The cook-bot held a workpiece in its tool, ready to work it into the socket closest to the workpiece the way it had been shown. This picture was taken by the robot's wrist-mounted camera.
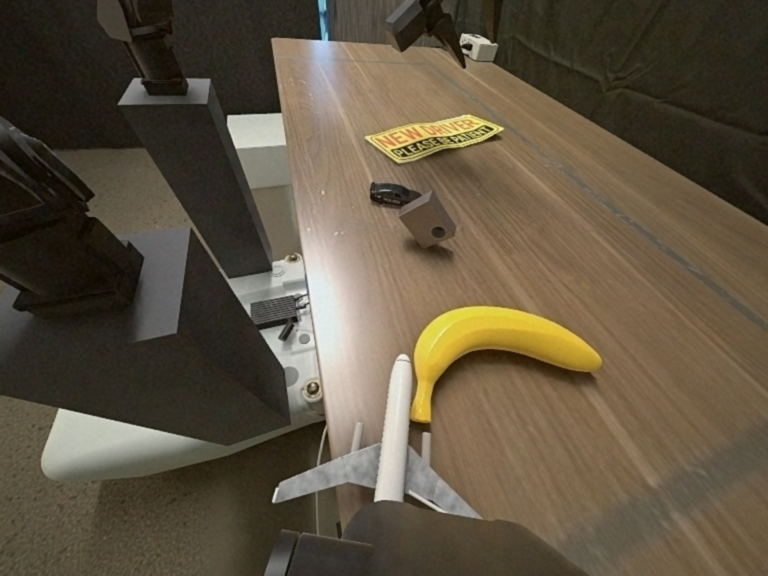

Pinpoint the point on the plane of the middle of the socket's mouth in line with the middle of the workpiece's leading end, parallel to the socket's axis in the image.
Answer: (439, 227)
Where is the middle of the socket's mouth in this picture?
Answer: (438, 232)
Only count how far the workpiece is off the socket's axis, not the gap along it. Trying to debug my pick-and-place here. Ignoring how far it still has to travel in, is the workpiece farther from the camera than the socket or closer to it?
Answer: Closer
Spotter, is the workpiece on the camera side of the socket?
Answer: Yes
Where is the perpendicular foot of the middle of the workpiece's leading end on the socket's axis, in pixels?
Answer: (403, 358)
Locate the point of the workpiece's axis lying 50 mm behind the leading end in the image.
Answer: (396, 432)
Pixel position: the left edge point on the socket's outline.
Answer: (431, 230)
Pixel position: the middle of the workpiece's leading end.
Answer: (403, 354)
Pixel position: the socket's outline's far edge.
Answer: (436, 238)
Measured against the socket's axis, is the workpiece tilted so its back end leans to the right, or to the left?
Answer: right
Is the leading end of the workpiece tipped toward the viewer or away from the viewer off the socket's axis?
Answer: toward
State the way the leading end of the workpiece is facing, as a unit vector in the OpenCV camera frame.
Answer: [0.14, -0.82, 0.55]
